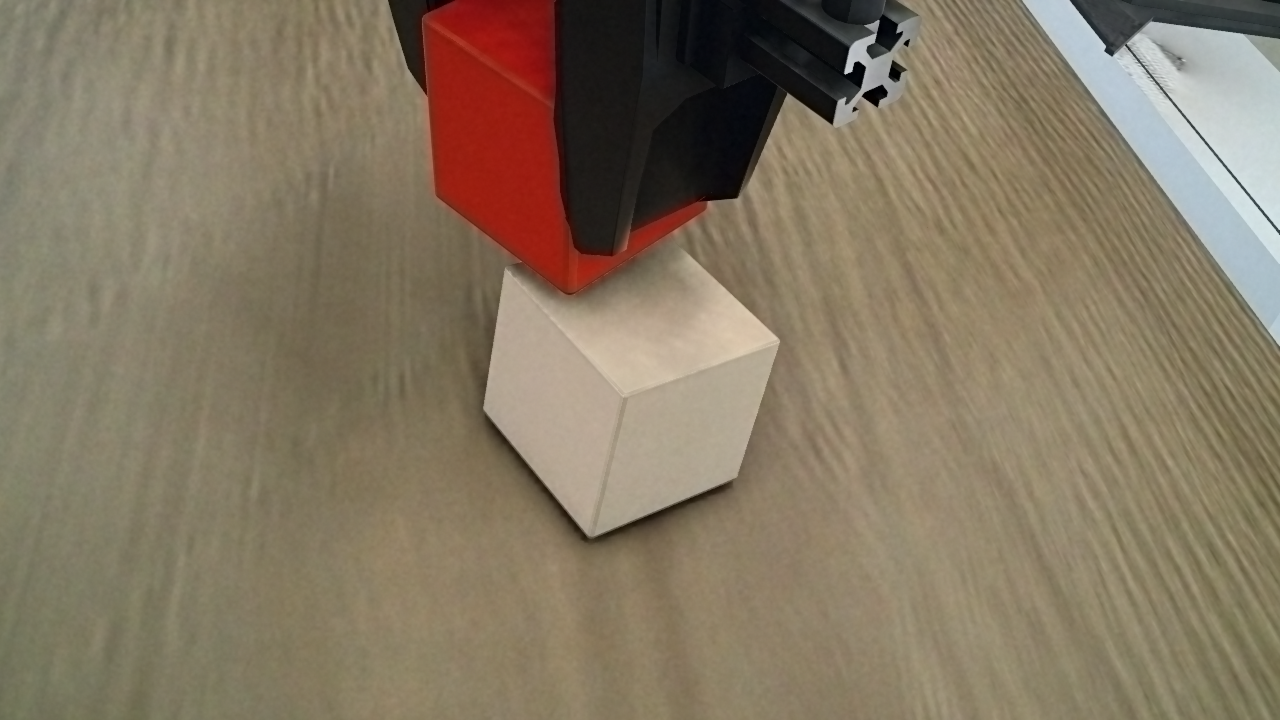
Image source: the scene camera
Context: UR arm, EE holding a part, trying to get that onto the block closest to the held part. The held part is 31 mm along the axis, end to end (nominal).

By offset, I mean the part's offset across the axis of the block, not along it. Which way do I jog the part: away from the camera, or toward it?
toward
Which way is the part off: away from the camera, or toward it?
away
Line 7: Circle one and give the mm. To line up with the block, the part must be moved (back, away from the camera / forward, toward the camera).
Forward, toward the camera, 13 mm
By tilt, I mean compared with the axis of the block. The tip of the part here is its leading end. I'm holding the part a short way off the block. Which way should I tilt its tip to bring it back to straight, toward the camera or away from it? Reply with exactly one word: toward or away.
toward
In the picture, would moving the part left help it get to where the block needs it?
No
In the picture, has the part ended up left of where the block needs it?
Yes
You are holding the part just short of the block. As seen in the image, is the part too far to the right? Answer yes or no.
No
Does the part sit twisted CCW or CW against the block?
It sits twisted 10° CCW.
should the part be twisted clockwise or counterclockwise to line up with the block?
clockwise
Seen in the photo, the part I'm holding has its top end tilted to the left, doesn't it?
Yes
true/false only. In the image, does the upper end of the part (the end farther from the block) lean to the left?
true
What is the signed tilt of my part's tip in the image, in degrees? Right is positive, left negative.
7°
